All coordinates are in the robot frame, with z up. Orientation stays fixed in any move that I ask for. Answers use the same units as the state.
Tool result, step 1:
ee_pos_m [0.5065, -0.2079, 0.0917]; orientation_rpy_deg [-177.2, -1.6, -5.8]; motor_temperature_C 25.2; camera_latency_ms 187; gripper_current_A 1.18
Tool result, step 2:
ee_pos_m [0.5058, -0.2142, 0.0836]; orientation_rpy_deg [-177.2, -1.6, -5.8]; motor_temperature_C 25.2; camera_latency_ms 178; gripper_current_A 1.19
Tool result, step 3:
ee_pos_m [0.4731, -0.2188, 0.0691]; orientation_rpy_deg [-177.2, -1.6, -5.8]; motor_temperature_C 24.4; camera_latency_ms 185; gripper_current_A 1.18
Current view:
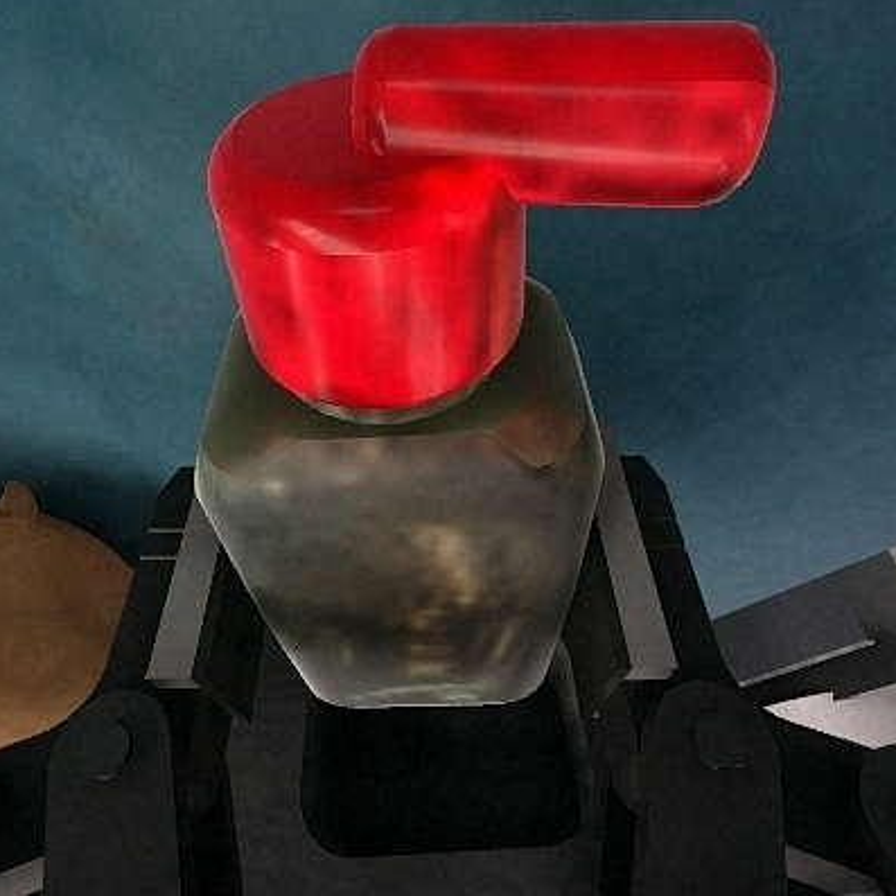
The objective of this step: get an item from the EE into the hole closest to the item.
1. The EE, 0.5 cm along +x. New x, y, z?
[0.4781, -0.2188, 0.0691]
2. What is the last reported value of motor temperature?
24.4 C
